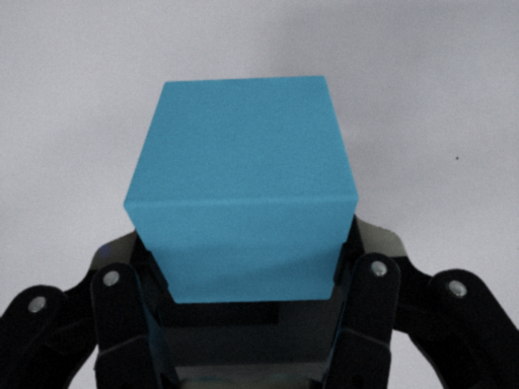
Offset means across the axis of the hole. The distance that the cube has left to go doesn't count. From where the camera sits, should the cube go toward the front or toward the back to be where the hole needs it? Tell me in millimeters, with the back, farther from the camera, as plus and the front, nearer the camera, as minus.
+5.0 mm
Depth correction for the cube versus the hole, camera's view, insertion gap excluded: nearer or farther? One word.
farther
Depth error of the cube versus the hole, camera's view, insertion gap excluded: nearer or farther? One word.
nearer
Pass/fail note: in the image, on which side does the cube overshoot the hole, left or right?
Right
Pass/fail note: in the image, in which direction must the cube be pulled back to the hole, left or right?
Left
